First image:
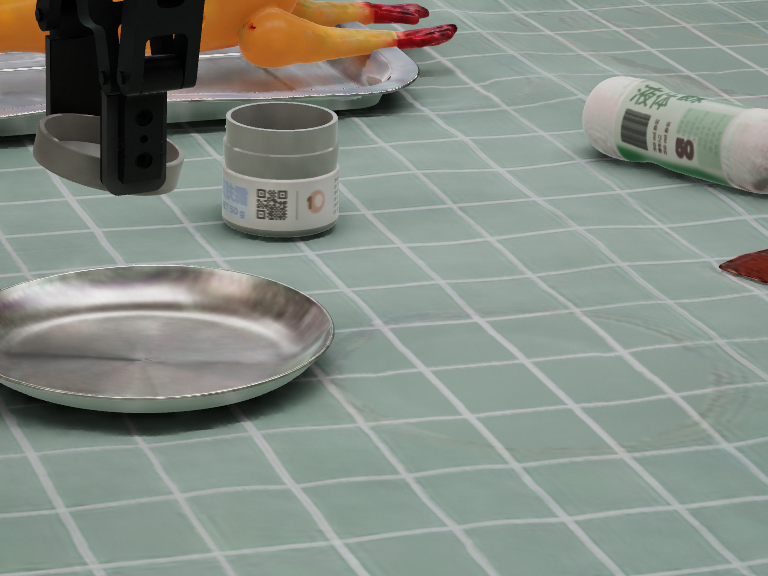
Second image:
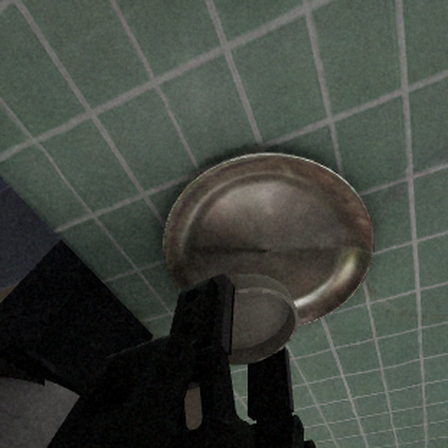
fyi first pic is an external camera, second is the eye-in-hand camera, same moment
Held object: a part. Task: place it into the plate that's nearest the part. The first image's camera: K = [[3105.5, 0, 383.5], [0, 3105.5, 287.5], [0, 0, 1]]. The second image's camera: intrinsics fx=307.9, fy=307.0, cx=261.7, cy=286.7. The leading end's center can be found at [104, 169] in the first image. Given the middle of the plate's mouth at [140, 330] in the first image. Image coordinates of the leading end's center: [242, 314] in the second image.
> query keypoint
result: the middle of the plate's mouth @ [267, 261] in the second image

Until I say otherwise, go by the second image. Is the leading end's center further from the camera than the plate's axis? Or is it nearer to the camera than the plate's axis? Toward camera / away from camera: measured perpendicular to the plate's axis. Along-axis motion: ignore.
Nearer
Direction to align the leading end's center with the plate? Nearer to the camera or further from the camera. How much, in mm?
7.3 mm further
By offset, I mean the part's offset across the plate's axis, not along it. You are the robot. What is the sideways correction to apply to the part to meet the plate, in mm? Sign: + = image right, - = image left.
+14.0 mm
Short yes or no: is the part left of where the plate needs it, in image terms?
Yes
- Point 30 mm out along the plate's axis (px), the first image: [141, 251]
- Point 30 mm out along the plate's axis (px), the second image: [268, 290]
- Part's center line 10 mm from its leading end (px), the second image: [246, 328]
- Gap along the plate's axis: 57.8 mm
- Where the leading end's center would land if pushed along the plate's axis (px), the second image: [246, 252]
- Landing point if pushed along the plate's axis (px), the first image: [105, 322]
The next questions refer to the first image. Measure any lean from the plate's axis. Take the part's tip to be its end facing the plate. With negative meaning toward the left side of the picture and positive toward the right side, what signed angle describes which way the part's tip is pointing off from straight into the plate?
-13°
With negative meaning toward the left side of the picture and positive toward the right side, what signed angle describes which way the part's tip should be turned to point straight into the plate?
+13°
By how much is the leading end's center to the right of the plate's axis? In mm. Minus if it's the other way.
-12.9
